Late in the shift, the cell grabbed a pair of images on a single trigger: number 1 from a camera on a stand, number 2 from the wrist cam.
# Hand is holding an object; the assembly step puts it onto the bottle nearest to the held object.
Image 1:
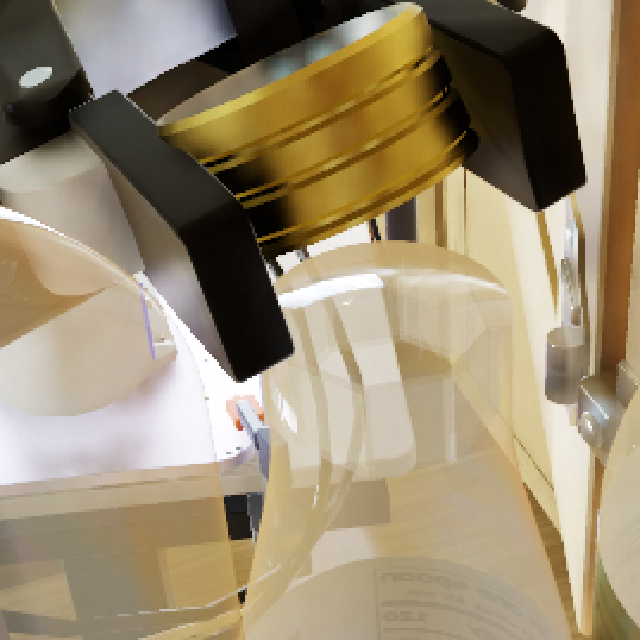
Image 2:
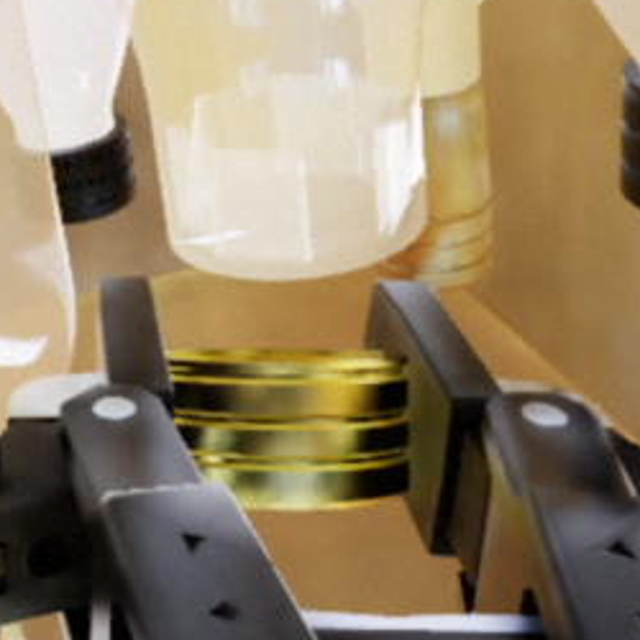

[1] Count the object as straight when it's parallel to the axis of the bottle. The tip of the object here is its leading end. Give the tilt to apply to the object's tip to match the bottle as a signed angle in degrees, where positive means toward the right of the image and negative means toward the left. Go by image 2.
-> -5°
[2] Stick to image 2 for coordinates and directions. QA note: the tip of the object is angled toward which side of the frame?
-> Right
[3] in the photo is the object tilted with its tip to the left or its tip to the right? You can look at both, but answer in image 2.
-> right
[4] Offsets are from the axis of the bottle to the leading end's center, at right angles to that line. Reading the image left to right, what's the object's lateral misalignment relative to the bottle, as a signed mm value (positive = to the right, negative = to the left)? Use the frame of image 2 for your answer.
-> -4 mm
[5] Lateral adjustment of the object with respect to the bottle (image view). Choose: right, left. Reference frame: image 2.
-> Right
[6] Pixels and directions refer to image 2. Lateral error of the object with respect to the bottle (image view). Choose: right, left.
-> Left
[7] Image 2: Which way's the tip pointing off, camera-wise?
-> Away from the camera.
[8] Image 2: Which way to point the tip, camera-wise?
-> Toward the camera.
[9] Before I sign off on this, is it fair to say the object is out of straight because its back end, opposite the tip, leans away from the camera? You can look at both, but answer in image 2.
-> No
